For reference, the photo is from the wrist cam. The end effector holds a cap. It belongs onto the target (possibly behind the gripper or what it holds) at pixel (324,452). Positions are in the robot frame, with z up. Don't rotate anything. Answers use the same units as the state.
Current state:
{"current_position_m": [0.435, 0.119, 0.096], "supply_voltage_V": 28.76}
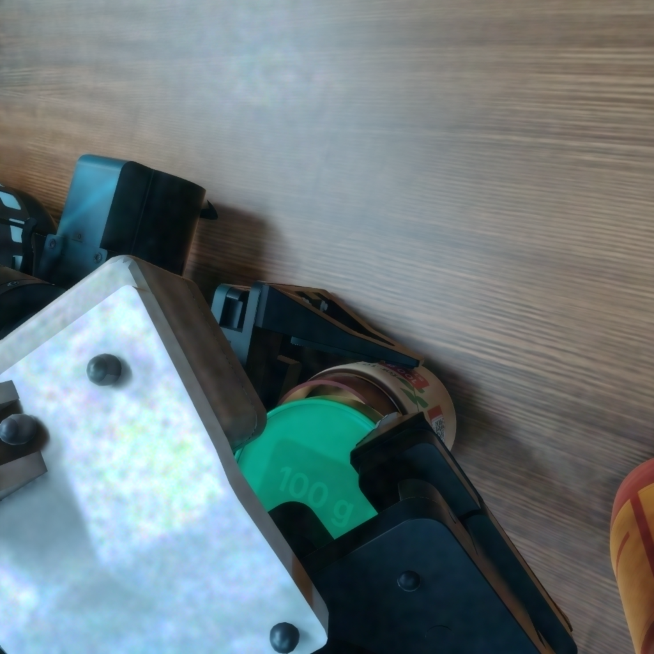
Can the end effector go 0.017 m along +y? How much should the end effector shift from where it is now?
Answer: [0.000, 0.017, 0.000]
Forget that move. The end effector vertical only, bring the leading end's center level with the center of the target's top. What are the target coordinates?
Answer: [0.435, 0.119, 0.086]
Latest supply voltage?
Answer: 28.76 V
